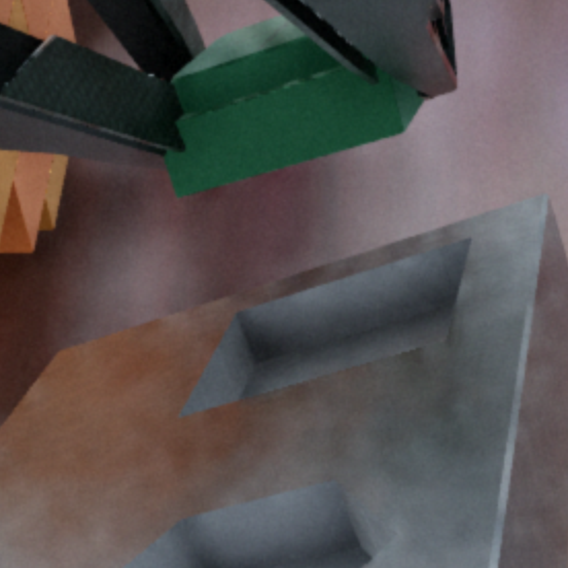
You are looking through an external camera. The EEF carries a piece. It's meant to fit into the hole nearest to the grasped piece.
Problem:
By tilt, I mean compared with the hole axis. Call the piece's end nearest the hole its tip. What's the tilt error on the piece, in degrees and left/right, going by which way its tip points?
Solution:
3° left
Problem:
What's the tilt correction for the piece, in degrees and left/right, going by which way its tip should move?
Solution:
3° right
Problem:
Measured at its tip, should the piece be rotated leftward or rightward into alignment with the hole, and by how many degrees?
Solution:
Rightward, 3°
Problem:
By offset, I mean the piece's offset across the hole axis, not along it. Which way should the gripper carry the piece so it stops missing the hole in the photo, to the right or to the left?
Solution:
It should carry it to the left.
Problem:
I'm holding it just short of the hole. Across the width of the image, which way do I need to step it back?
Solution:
To the left.
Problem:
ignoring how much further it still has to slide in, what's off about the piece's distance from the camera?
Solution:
it's too far
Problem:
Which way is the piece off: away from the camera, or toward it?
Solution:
away
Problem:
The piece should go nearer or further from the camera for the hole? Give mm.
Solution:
Nearer, 16 mm.
